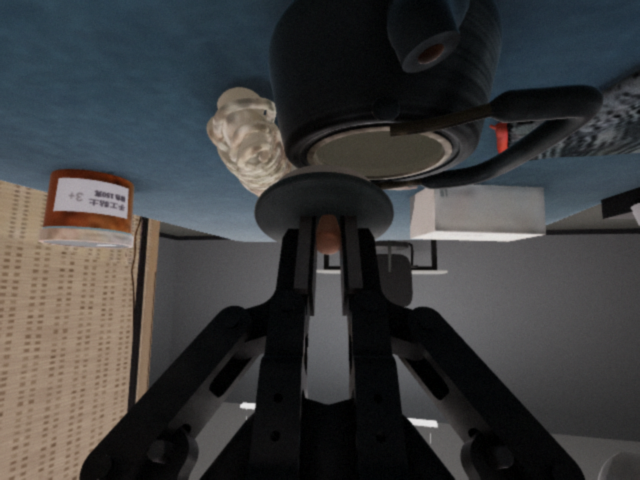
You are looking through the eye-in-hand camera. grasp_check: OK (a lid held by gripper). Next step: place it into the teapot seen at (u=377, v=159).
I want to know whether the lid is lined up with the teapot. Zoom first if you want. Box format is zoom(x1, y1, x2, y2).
zoom(130, 0, 520, 390)
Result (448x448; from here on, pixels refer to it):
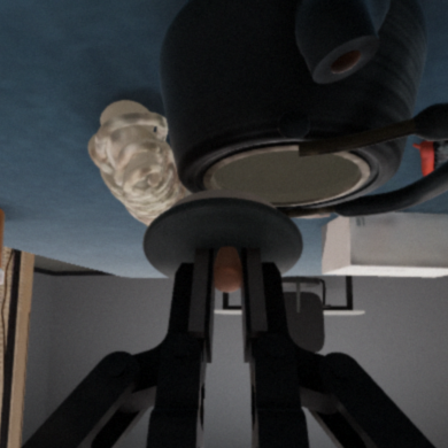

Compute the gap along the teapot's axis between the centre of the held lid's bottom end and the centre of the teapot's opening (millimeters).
13.5 mm

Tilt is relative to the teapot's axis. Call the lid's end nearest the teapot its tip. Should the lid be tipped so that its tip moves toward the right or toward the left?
Its tip should move toward the right.

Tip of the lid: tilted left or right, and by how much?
Left by 2°

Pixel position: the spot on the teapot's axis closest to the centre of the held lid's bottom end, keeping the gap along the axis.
(284, 218)

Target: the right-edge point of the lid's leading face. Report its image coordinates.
(283, 226)

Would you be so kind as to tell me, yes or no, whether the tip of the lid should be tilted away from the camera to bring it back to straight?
No

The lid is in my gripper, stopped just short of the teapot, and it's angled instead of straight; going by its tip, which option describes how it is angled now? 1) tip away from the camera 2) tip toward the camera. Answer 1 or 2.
1

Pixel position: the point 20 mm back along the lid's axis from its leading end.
(222, 271)

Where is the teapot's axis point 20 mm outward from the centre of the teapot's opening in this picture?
(284, 236)

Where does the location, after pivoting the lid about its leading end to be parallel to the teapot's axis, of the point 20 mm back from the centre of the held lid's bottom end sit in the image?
(222, 277)

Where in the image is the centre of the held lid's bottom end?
(222, 228)

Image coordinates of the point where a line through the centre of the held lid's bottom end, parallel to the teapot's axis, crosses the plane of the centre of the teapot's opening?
(223, 195)

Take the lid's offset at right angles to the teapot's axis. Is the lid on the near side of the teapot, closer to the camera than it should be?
No

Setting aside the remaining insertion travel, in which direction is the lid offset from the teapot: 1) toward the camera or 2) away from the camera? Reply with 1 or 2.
2

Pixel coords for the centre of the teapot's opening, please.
(283, 183)

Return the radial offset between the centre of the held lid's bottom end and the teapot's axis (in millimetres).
26.8 mm
